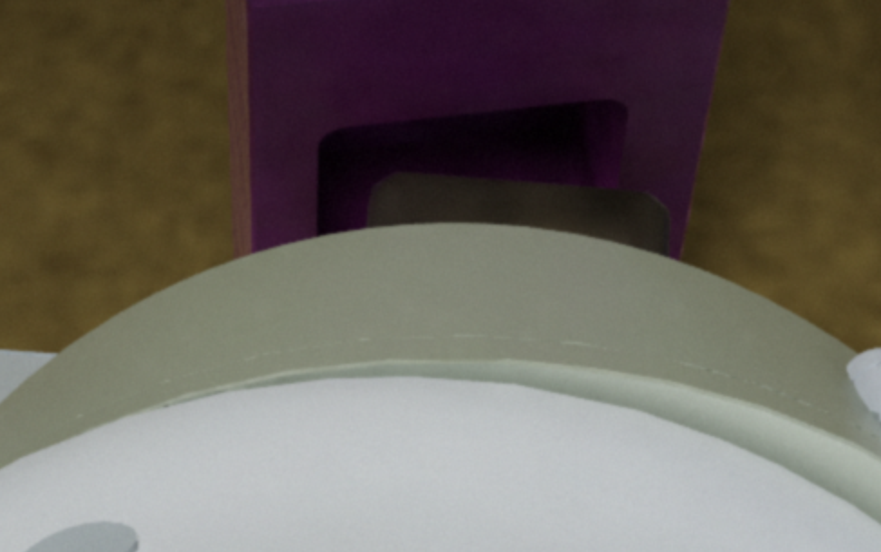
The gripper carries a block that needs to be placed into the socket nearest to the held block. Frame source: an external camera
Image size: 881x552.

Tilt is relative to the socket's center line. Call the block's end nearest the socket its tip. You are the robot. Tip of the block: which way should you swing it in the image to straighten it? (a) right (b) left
b
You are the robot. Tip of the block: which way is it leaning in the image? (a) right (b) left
a
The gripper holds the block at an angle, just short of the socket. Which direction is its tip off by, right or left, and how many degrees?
Right, 12 degrees
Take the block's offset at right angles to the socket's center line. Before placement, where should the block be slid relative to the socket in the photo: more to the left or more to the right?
It should be slid more to the left.
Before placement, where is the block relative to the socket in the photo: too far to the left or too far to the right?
It's too far to the right.
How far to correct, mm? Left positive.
4.1 mm
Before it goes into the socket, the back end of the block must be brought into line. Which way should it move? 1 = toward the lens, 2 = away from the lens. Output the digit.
2
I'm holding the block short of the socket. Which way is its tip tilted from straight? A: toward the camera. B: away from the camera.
B
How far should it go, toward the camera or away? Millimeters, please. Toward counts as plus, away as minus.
-0.8 mm
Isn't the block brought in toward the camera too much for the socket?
Yes
